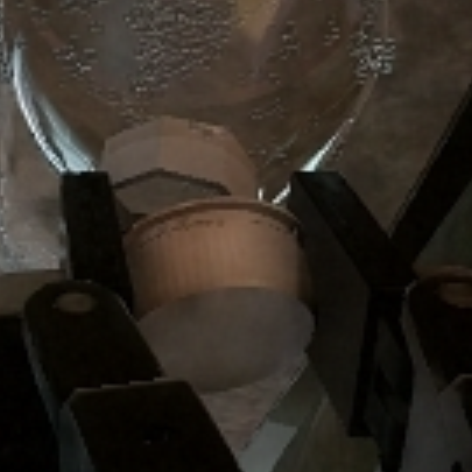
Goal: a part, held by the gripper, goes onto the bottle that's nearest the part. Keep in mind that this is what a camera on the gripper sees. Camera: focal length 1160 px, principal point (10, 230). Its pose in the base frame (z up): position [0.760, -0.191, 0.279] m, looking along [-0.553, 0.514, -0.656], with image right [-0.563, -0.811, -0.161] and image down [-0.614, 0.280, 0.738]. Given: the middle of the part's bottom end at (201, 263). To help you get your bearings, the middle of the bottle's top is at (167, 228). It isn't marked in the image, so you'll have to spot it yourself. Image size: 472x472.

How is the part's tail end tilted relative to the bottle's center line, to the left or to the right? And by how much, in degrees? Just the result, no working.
14.1 degrees right
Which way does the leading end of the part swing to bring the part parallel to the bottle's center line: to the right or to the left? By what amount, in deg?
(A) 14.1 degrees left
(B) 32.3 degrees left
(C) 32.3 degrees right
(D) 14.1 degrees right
D
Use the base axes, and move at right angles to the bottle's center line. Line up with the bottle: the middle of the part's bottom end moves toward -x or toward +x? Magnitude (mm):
3 mm +x
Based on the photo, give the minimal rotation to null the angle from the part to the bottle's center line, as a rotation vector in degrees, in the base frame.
[-10, 10, 0]
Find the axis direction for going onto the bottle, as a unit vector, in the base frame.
[0.00, 0.00, -1.00]
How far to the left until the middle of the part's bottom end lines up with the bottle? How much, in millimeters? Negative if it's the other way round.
5
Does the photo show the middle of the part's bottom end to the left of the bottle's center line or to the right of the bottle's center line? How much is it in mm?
5 mm right
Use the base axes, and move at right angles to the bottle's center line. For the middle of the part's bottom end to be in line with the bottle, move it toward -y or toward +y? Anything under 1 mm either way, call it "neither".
+y
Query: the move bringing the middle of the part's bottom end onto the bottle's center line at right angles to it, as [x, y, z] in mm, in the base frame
[3.0, 4.3, 0.0]
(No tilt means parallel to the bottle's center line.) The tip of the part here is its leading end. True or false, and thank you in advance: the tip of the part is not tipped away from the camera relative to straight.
True
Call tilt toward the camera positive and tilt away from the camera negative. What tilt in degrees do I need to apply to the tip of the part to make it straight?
-3.7°
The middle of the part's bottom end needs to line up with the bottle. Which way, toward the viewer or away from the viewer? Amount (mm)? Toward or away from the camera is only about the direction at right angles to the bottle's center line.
0 mm
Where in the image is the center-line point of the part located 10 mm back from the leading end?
(215, 320)
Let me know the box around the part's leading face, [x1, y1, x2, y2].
[95, 195, 307, 322]
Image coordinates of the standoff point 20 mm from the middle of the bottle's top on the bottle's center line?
(157, 337)
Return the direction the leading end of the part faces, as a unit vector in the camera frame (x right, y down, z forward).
[-0.09, -0.78, 0.62]
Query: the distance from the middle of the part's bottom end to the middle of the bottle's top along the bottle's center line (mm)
6
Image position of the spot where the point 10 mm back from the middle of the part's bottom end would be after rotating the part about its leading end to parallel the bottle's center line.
(197, 318)
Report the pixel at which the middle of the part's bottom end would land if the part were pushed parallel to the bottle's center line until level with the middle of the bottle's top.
(203, 233)
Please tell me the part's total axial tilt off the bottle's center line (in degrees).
14.6
